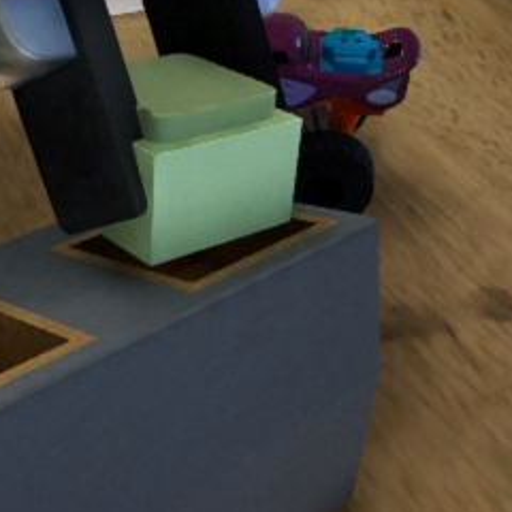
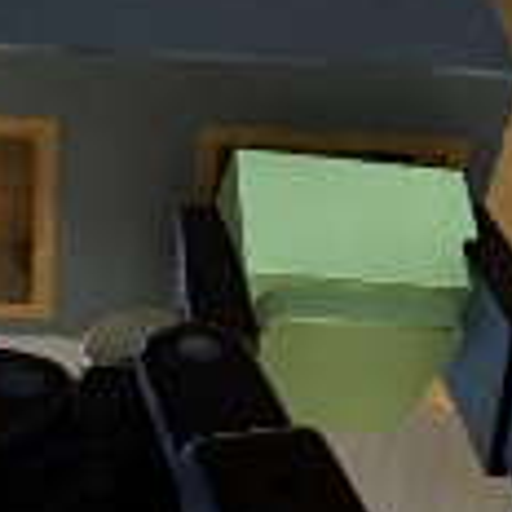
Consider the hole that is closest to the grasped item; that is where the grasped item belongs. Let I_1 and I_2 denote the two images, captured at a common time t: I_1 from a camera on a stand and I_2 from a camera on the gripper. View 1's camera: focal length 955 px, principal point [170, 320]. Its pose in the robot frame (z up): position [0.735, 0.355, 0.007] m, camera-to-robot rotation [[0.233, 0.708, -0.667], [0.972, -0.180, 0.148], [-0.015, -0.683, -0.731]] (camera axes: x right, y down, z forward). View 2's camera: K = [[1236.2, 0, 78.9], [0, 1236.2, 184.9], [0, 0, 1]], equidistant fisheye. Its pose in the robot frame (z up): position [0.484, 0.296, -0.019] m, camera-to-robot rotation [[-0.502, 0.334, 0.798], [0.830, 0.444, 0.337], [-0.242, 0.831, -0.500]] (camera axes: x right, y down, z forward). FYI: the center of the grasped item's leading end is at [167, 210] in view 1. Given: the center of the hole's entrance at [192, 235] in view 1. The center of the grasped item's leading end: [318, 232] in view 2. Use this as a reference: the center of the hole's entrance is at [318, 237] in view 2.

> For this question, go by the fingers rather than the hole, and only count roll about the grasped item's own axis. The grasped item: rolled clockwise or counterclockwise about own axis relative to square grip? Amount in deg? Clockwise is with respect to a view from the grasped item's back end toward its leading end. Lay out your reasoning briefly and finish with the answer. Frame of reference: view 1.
Across its leading end, its midline runs from [95, 231] to [233, 191]
Square in the fingers, that would run from [104, 236] to [223, 187]
So it's rolled about 9° clockwise
Answer: Clockwise, 9 degrees
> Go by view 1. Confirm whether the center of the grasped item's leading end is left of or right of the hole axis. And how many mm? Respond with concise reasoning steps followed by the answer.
Leading end at [167, 210], hole at [192, 235]
Gap along the axis ≈ 4.3 mm
Pushed straight in, it lands at [170, 232]
Its miss has a component of 21.9 px left
Scale that way ≈ 5.49 px/mm
Offset = 21.9 / 5.49 = 4.0 mm
Answer: Left, 4.0 mm
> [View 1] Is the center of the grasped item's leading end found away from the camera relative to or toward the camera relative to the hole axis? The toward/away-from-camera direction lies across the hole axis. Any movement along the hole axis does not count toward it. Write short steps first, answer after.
View 1: leading end at [167, 210], hole at [192, 235]
View 2: leading end at [318, 232], hole at [318, 237]
Let g be the gap along the axis, d the offset away from view 1's camera, and s the offset to the right in view 1
s ≈ -4.0 mm
In view 1 it looks 4.9 mm out along the axis: 0.94 g + 0.33 d = 4.9
In view 2 it looks 0.2 mm across the axis (right is positive): 0.86 d + 0.51 s = 0.2
Solving: g = 4.3 mm, d = 2.6 mm
Answer: Away
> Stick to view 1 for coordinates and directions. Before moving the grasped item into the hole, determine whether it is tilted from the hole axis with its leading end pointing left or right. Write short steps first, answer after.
Leading end at [167, 210]
20 mm back along its center line: [172, 103]
If it were straight, that would be at [155, 100]
The difference has a component of 17.0 px right
At about 5.81 px/mm, that's 17.0 / 5.81 = 2.9 mm
Its back end leans asin(2.9 / 20) = 8° that way, so its leading end points left
Answer: Left
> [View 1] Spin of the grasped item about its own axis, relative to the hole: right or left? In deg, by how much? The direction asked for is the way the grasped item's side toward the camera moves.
Left, 6 degrees
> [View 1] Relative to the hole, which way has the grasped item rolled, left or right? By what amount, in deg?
Left, 6 degrees
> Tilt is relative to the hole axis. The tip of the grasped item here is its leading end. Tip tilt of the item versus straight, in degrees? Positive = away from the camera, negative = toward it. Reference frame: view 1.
+7°
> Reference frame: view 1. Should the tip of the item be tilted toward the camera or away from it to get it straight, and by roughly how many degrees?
Toward the camera, 7°
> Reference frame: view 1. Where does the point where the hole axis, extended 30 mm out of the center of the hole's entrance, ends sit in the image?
[175, 66]
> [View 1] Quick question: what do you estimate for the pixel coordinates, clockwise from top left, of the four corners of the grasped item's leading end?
[46, 199], [181, 164], [290, 221], [150, 267]
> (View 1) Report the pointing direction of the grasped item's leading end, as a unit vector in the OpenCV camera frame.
[-0.05, 0.86, 0.52]
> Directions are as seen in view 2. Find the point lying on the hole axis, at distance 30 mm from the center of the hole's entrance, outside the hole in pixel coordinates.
[344, 394]
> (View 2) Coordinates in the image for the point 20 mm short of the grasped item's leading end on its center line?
[335, 354]
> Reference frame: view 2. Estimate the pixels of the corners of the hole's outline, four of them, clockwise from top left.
[219, 143], [449, 155], [402, 318], [195, 312]
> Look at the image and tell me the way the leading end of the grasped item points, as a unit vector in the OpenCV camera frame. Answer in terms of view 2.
[0.01, -0.77, 0.64]
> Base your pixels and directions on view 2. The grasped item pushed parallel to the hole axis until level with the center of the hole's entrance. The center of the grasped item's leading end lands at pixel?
[315, 212]
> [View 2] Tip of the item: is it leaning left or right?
Right.
